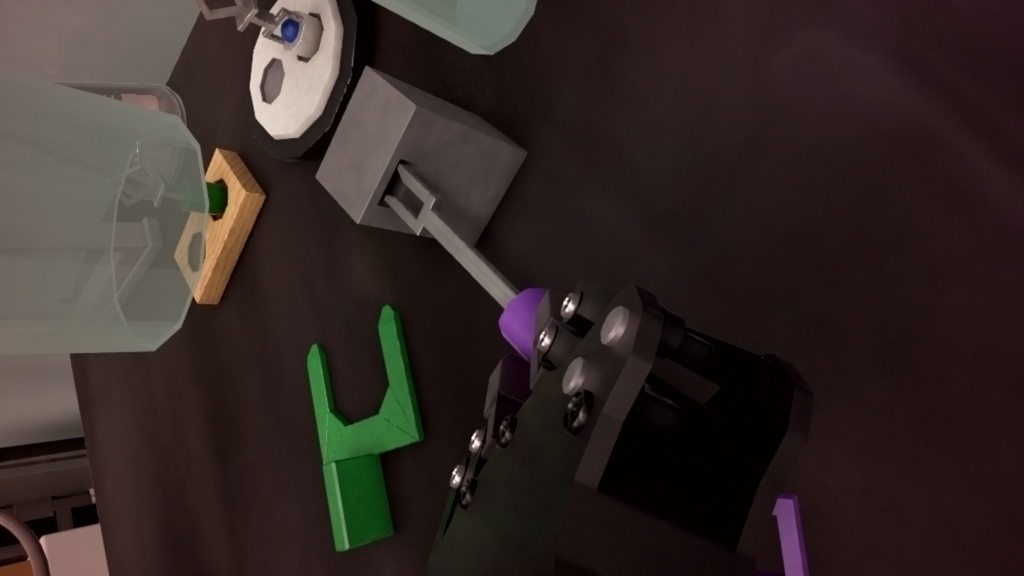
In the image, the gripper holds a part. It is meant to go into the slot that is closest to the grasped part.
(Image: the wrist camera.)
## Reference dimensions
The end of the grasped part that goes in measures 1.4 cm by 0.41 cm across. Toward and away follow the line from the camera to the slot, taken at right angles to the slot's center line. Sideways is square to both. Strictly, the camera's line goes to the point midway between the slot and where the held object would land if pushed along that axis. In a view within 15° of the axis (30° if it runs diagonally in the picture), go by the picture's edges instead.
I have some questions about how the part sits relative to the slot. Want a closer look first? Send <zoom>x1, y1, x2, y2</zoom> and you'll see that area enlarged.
<zoom>320, 130, 490, 300</zoom>
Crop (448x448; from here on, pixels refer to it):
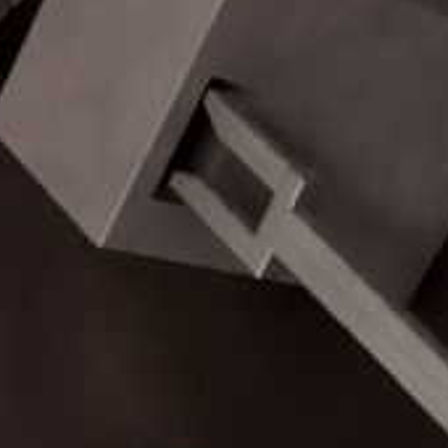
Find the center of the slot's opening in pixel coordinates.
(204, 144)
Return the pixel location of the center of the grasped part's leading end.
(200, 138)
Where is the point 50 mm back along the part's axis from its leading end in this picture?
(428, 367)
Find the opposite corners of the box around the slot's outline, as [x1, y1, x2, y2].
[149, 75, 259, 209]
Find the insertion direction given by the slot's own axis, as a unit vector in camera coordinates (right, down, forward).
[-0.61, -0.59, 0.53]
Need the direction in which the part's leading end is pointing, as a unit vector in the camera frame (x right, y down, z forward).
[-0.61, -0.60, 0.52]
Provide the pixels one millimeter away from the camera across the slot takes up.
5.8
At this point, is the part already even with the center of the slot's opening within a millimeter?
Yes
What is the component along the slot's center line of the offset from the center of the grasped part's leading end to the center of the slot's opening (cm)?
0.1 cm
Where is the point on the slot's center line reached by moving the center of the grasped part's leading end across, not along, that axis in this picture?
(207, 147)
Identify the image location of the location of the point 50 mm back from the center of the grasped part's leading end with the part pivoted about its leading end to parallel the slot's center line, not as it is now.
(430, 360)
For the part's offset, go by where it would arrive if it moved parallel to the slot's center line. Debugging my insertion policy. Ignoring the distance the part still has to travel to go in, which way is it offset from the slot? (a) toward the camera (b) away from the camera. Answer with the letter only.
a
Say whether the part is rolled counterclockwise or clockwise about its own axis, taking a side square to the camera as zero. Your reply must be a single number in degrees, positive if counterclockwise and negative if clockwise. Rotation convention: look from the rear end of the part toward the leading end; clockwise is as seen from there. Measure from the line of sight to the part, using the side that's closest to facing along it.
28.5
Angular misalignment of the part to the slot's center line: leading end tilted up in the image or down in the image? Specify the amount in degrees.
Up, 0.8°
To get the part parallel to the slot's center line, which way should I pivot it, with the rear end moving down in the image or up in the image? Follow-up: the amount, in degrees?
Up, 0.8°
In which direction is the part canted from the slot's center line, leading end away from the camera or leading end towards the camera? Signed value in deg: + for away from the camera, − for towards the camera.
-0.6
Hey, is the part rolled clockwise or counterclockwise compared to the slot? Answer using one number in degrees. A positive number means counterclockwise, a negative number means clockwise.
5.3
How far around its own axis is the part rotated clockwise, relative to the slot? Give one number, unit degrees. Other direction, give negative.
-5.3
